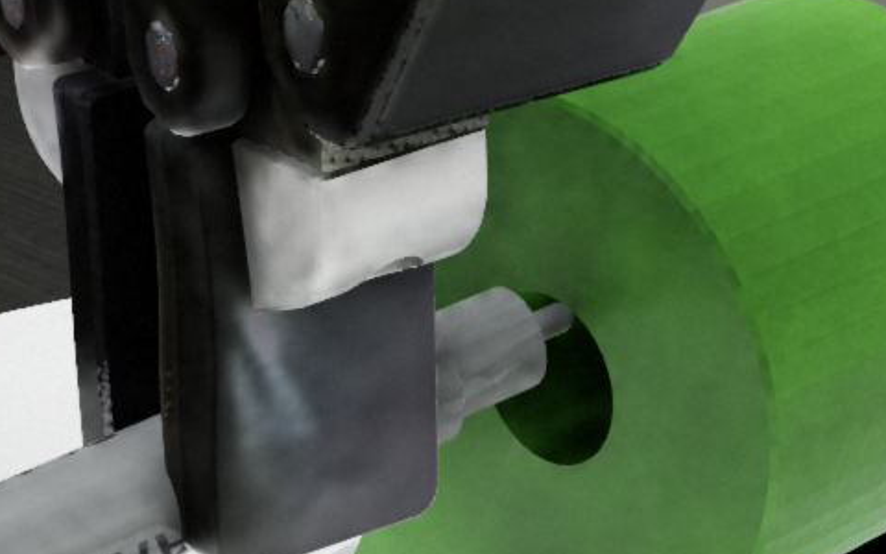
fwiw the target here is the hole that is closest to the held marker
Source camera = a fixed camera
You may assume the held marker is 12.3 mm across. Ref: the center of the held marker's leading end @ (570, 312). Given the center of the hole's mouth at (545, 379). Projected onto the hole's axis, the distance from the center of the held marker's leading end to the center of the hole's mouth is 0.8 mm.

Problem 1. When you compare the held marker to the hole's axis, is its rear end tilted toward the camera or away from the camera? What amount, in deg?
away, 8 degrees
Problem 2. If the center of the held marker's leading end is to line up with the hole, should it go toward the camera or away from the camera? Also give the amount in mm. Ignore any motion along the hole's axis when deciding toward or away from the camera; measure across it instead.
away, 8 mm
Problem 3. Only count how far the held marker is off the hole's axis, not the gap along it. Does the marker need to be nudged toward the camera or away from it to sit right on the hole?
Away from it
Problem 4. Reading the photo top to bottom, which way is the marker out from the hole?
Toward the top
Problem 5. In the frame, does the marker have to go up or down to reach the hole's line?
It has to go down in the frame.
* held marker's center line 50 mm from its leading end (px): (98, 515)
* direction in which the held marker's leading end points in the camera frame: [0.84, -0.38, 0.39]
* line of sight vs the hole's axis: 50 degrees
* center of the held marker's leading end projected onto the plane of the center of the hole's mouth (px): (576, 310)
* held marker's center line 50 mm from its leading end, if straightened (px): (131, 495)
